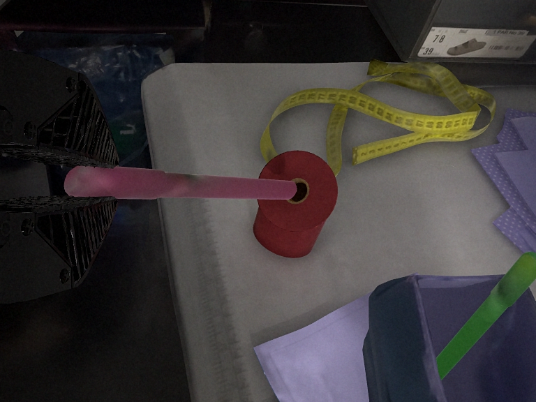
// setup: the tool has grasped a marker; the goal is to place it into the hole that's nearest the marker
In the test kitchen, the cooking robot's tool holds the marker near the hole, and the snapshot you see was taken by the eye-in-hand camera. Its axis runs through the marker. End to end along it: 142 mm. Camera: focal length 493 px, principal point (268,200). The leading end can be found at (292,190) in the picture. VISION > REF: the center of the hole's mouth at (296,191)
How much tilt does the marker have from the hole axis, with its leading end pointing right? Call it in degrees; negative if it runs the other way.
31
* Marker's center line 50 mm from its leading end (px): (236,187)
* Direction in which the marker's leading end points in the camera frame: [0.60, 0.01, 0.80]
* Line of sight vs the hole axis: 3°
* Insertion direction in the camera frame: [0.11, 0.00, 0.99]
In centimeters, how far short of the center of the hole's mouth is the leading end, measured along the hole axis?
Can't tell exactly from nearly end-on: probably 0 to 2.6 cm. A side view would settle it.
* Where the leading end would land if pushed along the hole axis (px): (293,190)
